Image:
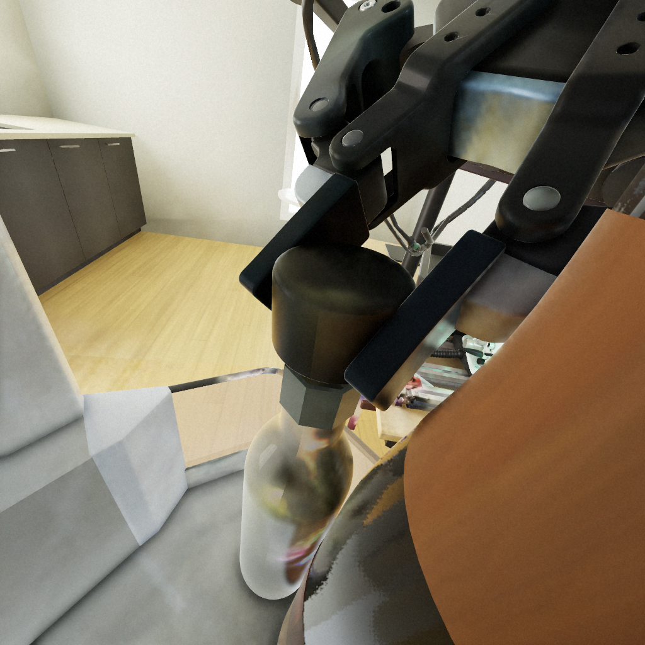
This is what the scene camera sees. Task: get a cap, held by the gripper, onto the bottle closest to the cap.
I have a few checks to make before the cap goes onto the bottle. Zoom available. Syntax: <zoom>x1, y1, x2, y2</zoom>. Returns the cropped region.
<zoom>170, 220, 450, 500</zoom>
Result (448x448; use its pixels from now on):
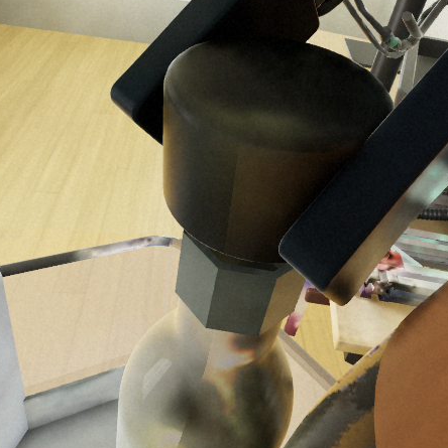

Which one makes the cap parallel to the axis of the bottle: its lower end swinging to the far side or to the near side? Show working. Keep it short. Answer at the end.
If it were straight, the cap would be seen about 53° from end-on
It's seen about 48° from end-on
Its tail end leans 53 - 48 = 5° to the near side, so its lower end points to the far side
Final answer: near side

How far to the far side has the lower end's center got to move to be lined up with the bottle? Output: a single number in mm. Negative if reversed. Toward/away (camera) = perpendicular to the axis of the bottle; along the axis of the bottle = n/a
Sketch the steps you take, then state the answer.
Lower end at (260, 189), bottle at (250, 224)
Gap along the axis ≈ 12.3 mm
Pushed straight on, it lands at (246, 243)
Its miss has a component of 18.9 px to the near side
Scale that way ≈ 3.77 px/mm
Offset = 18.9 / 3.77 = 5.0 mm
Final answer: 5.0

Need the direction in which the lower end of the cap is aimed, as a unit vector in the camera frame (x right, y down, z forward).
[-0.13, 0.77, 0.63]

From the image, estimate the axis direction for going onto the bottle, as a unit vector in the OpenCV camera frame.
[-0.18, 0.81, 0.56]

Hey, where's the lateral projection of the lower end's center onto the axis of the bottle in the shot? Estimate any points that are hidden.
(263, 171)

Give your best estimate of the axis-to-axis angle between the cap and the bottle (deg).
6 deg
